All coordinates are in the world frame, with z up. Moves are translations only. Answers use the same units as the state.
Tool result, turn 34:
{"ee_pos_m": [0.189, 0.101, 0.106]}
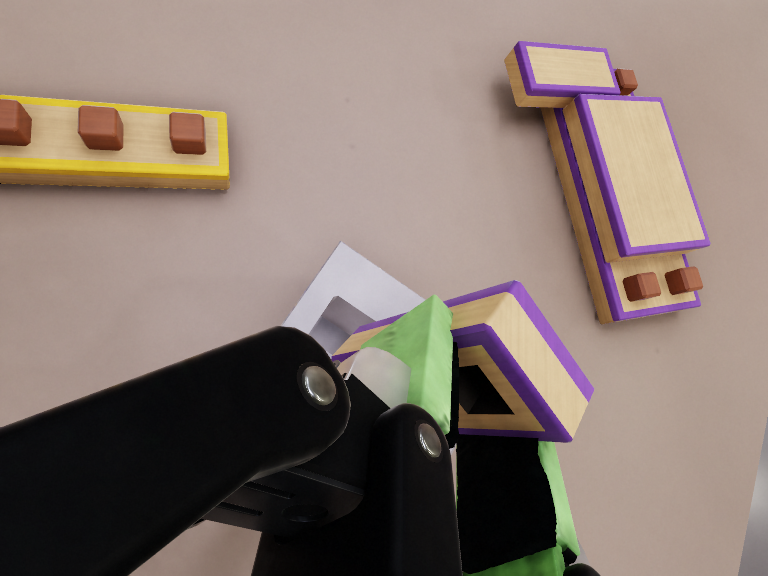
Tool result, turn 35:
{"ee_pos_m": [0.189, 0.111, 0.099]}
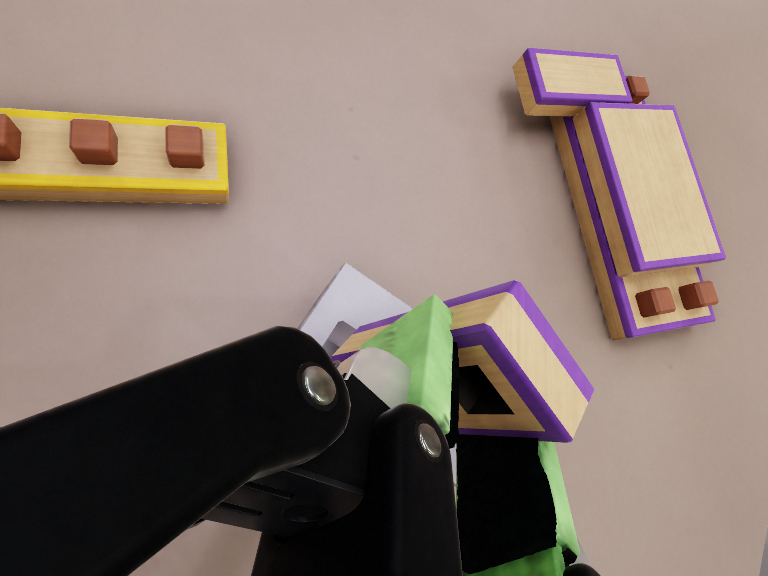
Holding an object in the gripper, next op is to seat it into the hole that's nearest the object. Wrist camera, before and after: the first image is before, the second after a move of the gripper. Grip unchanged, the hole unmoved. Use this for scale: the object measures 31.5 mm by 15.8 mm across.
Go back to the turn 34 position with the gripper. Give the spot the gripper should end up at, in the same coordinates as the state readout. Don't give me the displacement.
[0.189, 0.101, 0.106]
